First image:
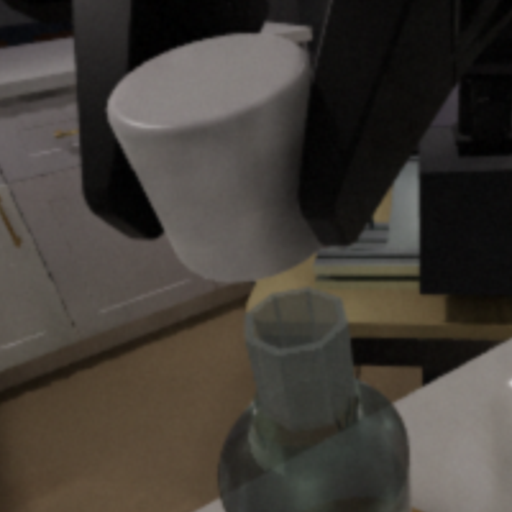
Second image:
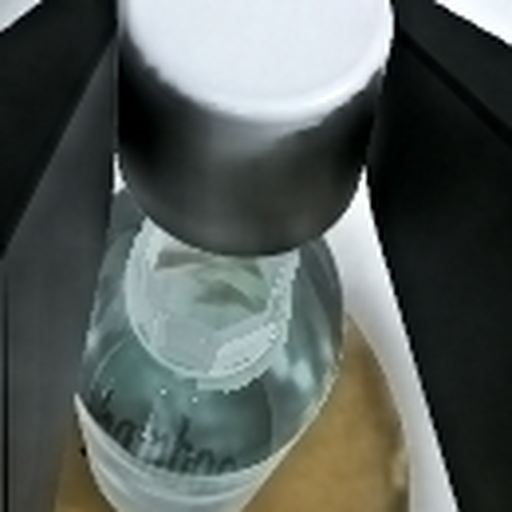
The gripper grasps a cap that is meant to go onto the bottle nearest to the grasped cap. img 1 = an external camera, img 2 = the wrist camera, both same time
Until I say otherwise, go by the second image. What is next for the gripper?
Swing the cap's top 3° right and 14° closer to the camera, pivoting on its bottom. Move the cap 5 mm closer to the camera. Then push it straight on.
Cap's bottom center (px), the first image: [257, 220]
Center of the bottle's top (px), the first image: [294, 318]
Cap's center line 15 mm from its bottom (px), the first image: [223, 124]
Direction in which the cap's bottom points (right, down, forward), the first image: [0.15, 0.69, 0.70]
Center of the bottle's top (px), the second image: [216, 254]
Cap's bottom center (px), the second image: [238, 145]
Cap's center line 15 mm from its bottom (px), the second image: [249, 44]
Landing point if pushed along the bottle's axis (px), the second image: [223, 210]
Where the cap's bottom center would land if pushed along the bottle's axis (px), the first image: [280, 336]
